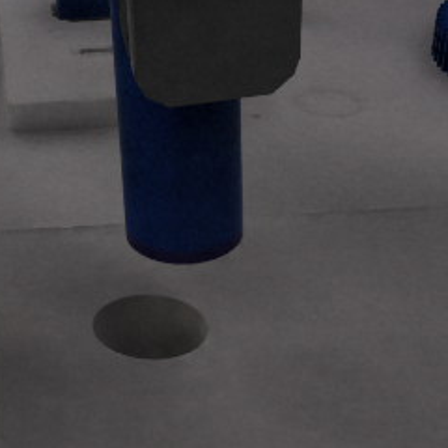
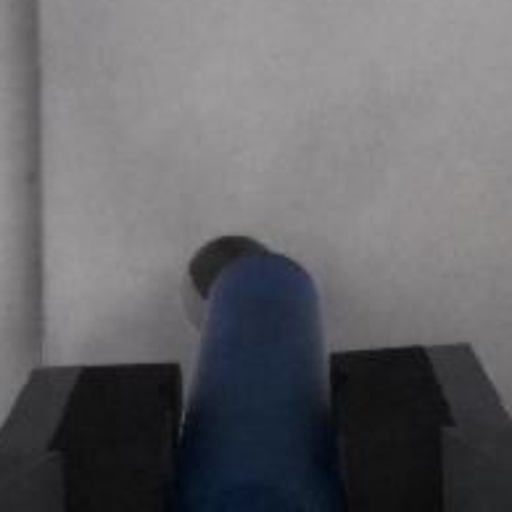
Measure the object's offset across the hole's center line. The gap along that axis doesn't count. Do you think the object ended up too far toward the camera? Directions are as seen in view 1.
Yes
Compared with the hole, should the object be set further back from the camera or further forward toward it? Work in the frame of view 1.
Further back
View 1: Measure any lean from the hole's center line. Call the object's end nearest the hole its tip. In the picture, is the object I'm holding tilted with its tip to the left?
No
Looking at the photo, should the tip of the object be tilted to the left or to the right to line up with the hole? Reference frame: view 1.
To the left.
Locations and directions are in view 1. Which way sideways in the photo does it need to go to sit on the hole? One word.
left
